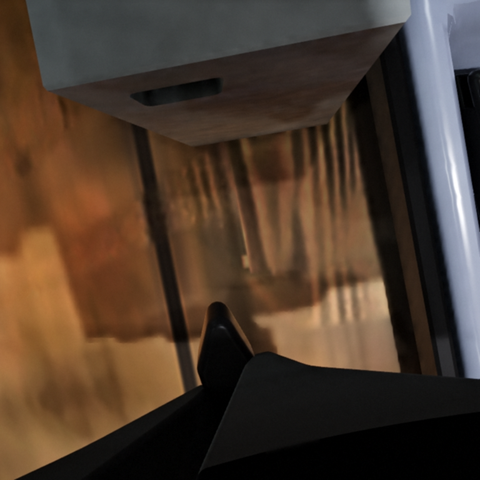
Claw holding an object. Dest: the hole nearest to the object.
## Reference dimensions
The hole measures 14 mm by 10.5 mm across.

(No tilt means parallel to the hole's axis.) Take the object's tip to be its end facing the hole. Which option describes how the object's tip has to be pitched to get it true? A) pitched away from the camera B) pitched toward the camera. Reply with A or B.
A
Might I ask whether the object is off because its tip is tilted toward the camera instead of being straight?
Yes
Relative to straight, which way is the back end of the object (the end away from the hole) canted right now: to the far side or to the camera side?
Far side
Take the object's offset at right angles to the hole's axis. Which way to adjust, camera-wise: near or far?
Far.
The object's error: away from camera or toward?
Toward the camera.
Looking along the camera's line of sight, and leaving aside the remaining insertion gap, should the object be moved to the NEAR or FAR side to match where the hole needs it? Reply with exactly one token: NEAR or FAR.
FAR
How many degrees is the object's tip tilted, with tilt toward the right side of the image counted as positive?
-3.4°
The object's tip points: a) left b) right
a
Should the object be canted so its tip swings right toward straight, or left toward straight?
Right
